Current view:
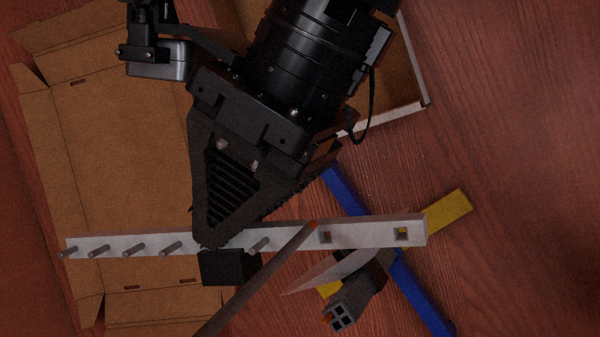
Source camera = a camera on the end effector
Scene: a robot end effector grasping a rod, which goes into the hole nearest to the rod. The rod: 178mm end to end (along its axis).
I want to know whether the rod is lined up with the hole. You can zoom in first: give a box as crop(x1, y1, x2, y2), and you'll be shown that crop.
crop(280, 180, 380, 280)
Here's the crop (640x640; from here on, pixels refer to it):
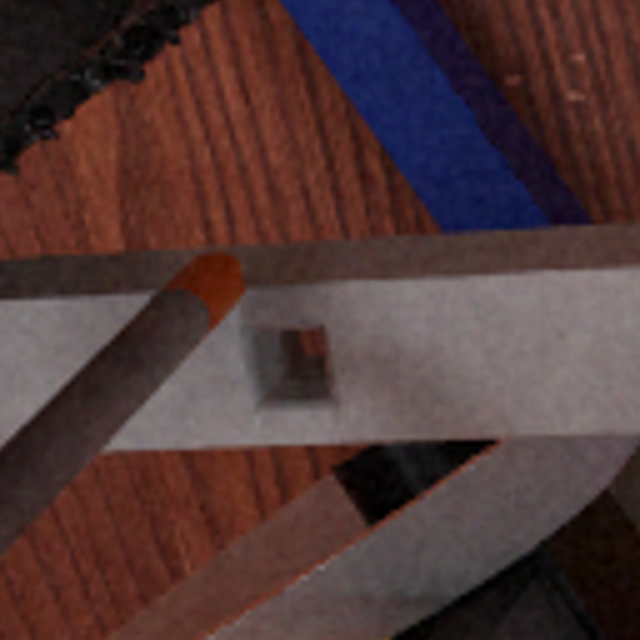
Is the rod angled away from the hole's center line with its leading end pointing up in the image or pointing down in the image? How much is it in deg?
1° up
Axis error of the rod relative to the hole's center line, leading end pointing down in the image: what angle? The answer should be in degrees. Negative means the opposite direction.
-1
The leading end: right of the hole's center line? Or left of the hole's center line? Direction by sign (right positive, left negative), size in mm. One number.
-5.1
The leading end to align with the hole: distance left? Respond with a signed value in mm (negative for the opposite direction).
-5.1
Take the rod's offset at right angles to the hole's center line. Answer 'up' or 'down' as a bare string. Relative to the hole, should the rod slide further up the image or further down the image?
down
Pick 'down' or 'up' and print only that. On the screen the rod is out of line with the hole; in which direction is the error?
up
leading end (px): x=227, y=268
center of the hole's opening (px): x=289, y=367
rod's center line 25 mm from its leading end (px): x=136, y=362
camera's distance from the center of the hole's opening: 28.6 cm
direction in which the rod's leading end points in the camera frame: [0.30, -0.19, 0.93]
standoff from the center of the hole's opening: 0.8 mm
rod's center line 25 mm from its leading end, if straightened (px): x=131, y=353
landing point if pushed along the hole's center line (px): x=230, y=266
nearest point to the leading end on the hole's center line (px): x=286, y=369
